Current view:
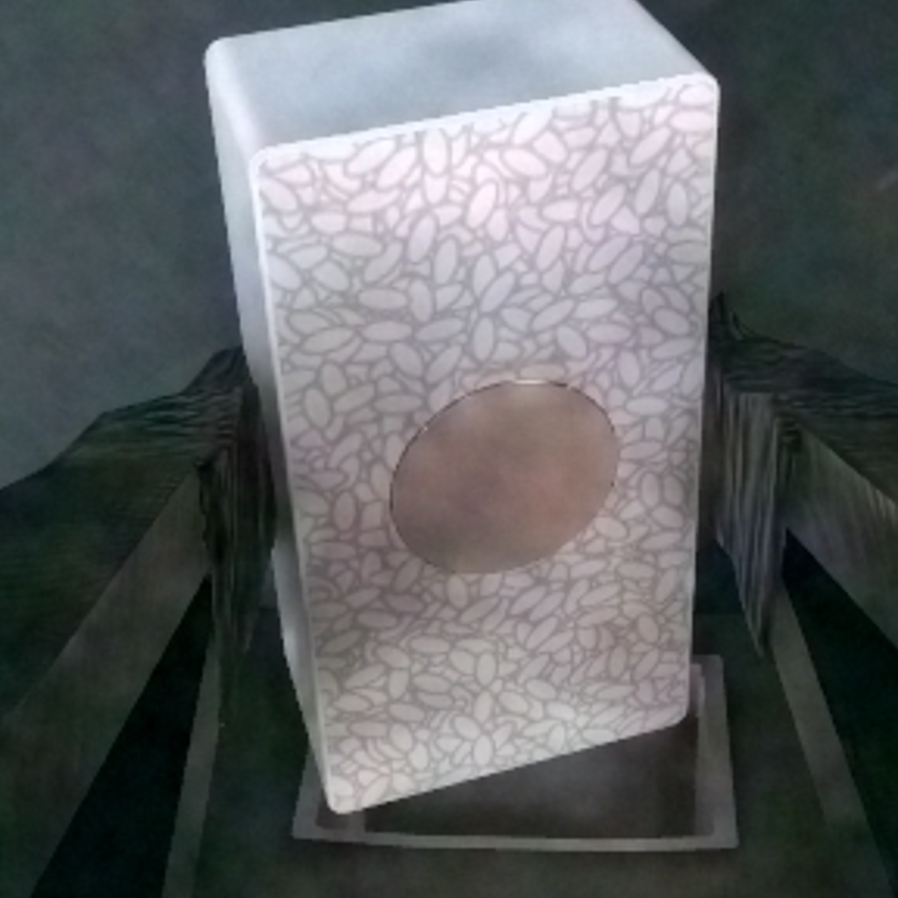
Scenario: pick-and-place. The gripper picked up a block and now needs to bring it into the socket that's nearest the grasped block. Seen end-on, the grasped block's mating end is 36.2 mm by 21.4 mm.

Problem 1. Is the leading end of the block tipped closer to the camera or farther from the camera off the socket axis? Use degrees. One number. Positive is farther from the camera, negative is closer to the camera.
1
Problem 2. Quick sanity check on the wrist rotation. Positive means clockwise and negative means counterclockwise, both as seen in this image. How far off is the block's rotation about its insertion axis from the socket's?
-21°
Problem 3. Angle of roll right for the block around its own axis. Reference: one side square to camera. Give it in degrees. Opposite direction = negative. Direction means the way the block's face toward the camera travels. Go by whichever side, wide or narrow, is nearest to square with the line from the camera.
15
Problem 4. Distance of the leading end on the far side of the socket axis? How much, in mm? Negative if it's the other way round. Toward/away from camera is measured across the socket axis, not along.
2.7
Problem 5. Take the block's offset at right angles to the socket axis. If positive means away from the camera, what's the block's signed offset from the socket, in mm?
+2.7 mm
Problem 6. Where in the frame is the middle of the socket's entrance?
(518, 743)
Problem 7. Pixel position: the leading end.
(482, 693)
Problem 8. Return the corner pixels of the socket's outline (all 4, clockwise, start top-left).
(346, 657), (701, 663), (714, 842), (313, 832)
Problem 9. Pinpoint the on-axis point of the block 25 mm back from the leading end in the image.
(472, 501)
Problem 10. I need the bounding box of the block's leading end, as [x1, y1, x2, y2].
[287, 583, 688, 821]
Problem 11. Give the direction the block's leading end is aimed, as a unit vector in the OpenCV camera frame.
[0.03, 0.85, 0.53]
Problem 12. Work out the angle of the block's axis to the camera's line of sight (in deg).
43
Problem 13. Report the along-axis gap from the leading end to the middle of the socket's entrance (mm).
4.5
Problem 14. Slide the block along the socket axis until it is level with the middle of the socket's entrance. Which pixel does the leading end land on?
(484, 725)
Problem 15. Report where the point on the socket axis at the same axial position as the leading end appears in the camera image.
(517, 711)
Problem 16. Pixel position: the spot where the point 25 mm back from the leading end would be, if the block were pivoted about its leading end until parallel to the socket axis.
(473, 498)
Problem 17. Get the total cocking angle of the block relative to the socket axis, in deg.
1
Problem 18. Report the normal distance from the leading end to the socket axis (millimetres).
4.3
